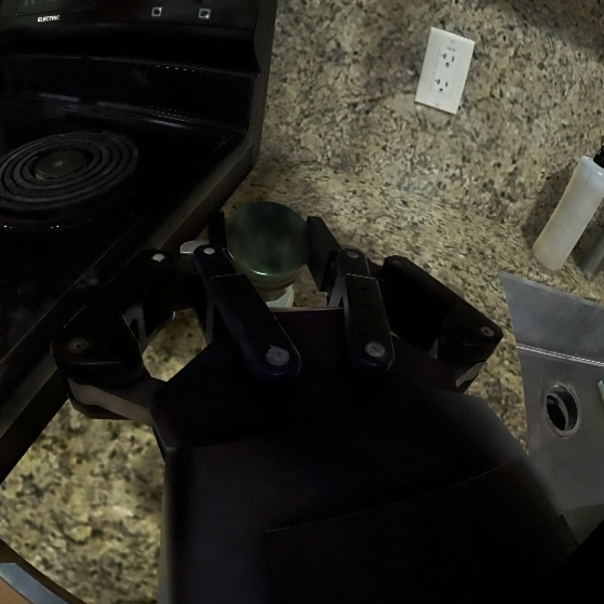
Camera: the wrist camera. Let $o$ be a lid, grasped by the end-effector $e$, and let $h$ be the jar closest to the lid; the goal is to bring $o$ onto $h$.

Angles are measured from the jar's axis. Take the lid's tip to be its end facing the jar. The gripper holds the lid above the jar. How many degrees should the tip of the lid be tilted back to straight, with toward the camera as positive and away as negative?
+13.7°
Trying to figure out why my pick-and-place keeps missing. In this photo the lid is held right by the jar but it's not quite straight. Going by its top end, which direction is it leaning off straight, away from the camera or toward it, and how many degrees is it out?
Toward the camera, 13.7°
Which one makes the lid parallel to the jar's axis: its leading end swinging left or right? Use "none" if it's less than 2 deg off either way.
right
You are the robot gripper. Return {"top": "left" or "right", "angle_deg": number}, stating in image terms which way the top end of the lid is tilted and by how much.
{"top": "right", "angle_deg": 3.6}
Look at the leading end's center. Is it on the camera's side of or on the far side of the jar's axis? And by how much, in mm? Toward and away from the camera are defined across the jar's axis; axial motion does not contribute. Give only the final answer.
far side, 0.2 mm
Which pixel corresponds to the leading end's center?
(263, 253)
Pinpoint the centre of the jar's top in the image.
(258, 276)
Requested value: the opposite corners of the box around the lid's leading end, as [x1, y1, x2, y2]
[220, 218, 305, 292]
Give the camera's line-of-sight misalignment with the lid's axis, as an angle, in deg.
34.1 deg
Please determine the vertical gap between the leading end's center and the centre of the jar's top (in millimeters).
17.8 mm
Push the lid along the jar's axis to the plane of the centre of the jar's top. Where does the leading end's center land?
(258, 276)
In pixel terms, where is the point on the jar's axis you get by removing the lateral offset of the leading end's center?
(262, 253)
